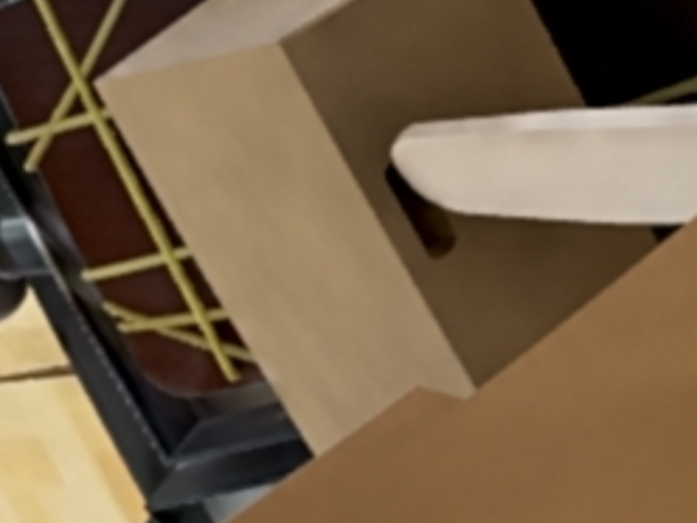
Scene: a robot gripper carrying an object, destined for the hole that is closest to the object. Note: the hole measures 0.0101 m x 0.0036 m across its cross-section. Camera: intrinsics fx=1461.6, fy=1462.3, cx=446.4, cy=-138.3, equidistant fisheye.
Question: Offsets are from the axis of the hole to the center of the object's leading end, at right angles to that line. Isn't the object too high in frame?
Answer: Yes

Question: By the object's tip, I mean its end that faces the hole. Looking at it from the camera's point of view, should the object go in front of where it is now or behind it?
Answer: behind

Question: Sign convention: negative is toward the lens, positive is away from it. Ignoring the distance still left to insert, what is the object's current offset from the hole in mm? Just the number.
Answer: -5.0

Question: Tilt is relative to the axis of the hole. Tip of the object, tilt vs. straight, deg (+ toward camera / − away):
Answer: -3°

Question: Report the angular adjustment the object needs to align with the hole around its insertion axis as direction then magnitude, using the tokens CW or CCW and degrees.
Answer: CW 9

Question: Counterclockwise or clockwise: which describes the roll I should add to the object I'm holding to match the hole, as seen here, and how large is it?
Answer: Clockwise, 9°.

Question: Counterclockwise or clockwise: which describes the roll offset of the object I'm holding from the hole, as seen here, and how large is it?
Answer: Counterclockwise, 9°.
